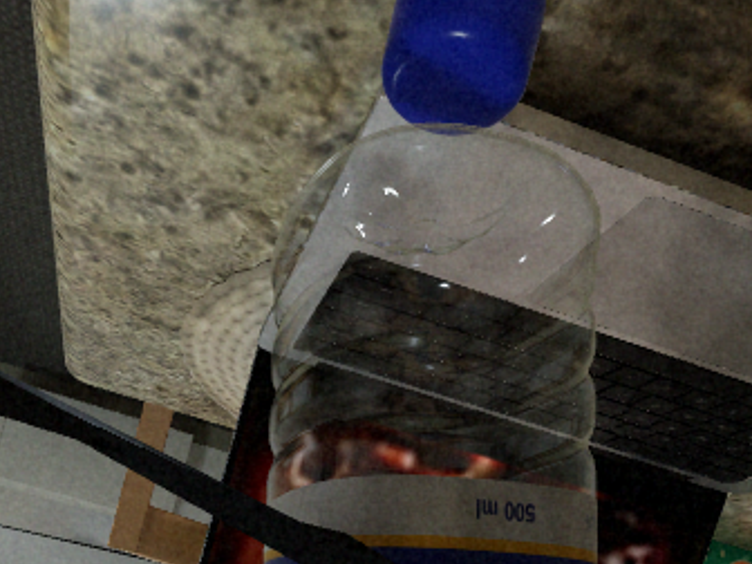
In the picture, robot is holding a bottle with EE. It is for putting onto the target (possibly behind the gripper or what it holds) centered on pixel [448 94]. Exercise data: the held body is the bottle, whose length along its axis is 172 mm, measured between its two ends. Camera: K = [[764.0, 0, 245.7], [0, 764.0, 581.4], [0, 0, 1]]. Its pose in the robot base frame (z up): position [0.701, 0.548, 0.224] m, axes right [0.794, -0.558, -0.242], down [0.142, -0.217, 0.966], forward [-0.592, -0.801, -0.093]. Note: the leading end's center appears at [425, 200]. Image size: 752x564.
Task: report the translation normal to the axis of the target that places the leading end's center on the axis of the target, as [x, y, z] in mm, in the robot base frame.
[1.0, 2.8, 0.0]
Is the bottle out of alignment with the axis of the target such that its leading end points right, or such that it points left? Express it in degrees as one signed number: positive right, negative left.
-12
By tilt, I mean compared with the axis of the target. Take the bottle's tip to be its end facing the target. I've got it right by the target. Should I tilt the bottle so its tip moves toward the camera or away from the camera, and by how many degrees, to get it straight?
Tip away from the camera, 2°
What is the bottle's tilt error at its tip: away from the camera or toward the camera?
The tip is off by 2° toward the camera.
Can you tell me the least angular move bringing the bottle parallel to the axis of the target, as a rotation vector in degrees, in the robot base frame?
[-8, -9, 0]
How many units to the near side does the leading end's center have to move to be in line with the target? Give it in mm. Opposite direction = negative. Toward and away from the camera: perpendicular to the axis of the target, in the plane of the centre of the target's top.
+3
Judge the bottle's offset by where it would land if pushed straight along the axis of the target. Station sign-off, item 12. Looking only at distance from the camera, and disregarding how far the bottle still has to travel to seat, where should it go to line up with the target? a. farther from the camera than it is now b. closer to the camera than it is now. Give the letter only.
b
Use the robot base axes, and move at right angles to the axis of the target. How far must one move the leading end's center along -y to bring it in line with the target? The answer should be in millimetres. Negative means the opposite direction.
-3
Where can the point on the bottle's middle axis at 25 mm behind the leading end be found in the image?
[423, 315]
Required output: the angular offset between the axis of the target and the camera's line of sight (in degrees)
50
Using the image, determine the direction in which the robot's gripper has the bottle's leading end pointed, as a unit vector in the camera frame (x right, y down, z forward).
[0.04, -1.00, 0.08]
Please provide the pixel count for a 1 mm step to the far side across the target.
3.7
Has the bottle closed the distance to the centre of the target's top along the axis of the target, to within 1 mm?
no
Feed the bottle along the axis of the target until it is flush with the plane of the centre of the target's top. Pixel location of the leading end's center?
[448, 105]
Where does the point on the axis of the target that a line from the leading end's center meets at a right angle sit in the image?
[425, 191]
